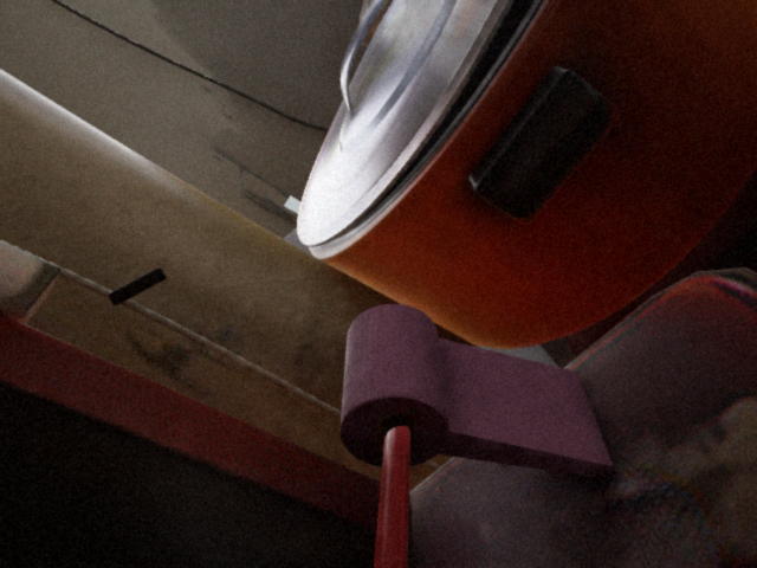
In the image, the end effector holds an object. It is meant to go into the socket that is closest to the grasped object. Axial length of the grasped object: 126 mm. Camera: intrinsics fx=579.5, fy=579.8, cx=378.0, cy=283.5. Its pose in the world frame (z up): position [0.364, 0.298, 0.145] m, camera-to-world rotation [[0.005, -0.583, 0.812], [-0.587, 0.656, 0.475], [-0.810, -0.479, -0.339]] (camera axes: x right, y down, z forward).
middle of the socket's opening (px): (394, 434)
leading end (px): (397, 436)
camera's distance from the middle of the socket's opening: 18.5 cm
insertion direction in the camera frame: [0.01, -0.58, 0.81]
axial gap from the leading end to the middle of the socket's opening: 9.5 mm
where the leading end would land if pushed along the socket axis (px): (396, 410)
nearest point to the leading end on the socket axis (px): (395, 460)
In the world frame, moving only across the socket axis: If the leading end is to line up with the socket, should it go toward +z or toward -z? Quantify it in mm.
-z, 6.0 mm
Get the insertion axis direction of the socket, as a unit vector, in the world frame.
[1.00, 0.00, 0.00]
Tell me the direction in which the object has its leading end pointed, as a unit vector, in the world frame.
[0.99, -0.14, 0.03]
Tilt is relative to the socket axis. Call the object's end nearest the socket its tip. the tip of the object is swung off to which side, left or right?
right
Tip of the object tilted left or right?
Right
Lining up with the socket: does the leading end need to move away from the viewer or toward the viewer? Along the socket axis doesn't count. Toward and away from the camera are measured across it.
away
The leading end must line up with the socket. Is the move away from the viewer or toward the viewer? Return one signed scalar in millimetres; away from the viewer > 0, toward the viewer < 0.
+10.7
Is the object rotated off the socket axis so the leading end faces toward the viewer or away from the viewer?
toward
